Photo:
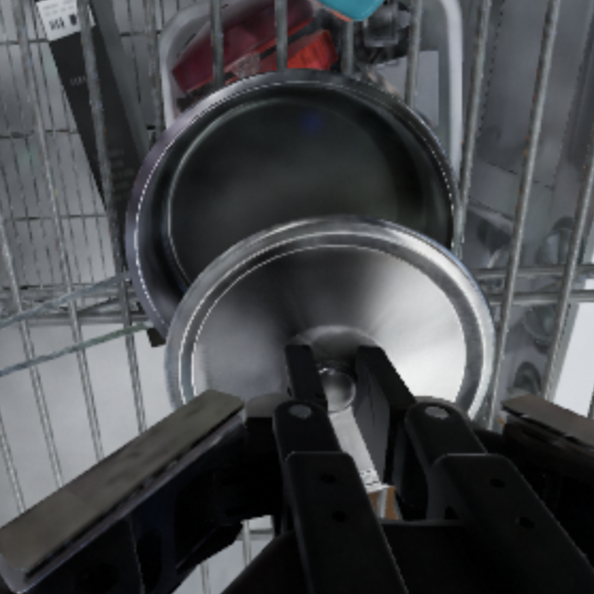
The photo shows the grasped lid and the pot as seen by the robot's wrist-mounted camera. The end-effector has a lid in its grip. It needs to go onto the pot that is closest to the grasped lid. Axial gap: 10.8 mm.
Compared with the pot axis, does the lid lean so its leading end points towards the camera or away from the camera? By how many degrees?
towards, 1°

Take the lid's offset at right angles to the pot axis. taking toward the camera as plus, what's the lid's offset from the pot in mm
-37.1 mm

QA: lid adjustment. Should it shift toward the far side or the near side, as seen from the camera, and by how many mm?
Near side, 37.1 mm

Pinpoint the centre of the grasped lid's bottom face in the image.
[326, 372]

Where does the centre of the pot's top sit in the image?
[292, 249]

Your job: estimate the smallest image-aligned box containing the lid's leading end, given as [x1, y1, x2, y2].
[164, 214, 495, 496]

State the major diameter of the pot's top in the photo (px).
340 px

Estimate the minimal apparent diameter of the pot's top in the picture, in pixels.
319 px

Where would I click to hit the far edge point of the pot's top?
[332, 386]

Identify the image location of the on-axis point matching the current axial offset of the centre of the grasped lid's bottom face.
[296, 261]

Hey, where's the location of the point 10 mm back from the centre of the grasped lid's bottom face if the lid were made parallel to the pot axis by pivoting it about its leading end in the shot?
[331, 390]

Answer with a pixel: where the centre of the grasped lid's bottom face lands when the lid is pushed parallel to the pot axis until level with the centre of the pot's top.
[321, 355]

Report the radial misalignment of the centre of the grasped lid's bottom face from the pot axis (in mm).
37.1 mm
